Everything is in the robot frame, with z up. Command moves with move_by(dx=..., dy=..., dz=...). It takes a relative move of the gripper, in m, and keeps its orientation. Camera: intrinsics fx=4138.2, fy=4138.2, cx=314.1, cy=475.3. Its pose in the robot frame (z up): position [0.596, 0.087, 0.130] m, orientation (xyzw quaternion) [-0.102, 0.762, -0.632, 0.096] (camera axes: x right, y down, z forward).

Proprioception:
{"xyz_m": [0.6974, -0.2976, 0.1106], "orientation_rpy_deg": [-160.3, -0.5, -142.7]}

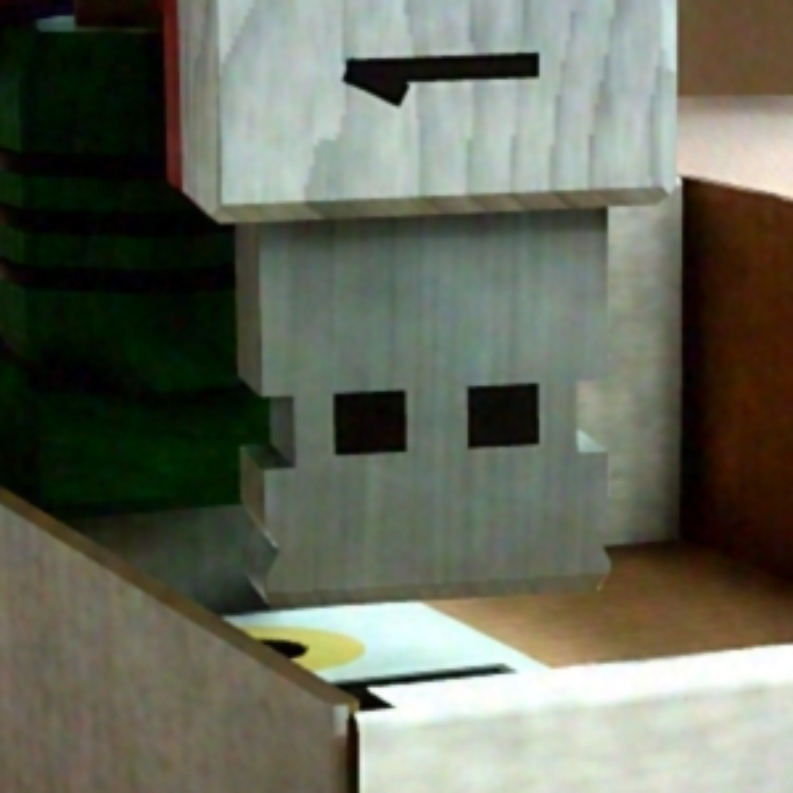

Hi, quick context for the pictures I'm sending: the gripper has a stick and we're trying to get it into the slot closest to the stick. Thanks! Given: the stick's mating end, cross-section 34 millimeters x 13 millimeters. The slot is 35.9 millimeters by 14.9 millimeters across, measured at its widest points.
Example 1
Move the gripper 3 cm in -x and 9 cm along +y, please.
move_by(dx=-0.0300, dy=0.0900, dz=0.0000)
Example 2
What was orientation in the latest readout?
[-160.3, -0.5, -142.7]
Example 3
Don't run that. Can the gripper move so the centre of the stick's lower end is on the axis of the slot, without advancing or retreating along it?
move_by(dx=0.0080, dy=-0.0001, dz=0.0000)
